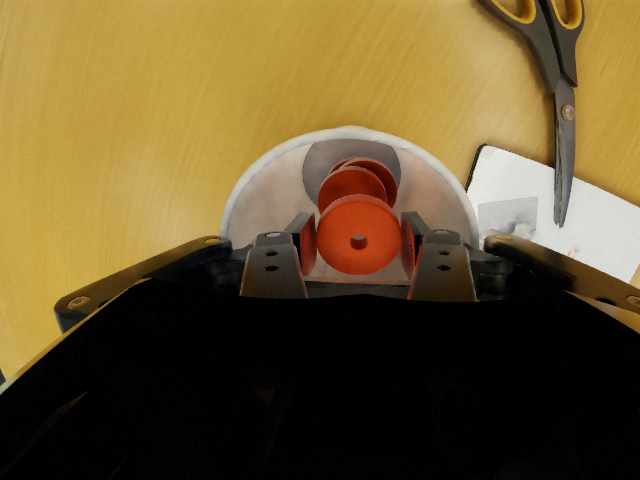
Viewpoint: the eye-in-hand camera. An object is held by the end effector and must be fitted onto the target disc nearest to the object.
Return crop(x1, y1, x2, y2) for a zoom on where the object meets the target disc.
crop(280, 120, 440, 280)
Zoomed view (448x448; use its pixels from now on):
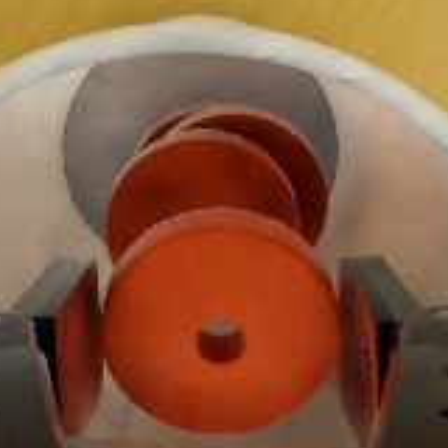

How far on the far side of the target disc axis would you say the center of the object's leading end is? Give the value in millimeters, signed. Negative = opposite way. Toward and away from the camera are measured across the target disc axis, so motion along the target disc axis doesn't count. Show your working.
Leading end at (220, 311), target disc at (203, 237)
Gap along the axis ≈ 27.7 mm
Pushed straight on, it lands at (219, 246)
Its miss has a component of 9.0 px away from the camera
Scale that way ≈ 4.9 px/mm
Offset = 9.0 / 4.9 = 1.8 mm
Answer: 1.8

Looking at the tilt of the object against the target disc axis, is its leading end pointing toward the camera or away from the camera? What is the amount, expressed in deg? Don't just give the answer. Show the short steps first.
If it were straight, the object would be seen about 26° from end-on
It's seen about 30° from end-on
Its back end leans 30 - 26 = 4° away from the camera, so its leading end points toward the camera
Answer: Toward, 4°

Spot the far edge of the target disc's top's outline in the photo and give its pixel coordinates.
(202, 324)

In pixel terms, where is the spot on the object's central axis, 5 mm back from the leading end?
(220, 326)

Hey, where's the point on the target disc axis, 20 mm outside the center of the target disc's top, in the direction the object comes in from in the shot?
(201, 280)

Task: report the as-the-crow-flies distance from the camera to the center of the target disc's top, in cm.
17.5 cm

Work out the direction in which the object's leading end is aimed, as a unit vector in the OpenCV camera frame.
[0.09, -0.52, 0.85]

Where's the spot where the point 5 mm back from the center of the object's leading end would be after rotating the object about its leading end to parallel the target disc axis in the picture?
(220, 325)
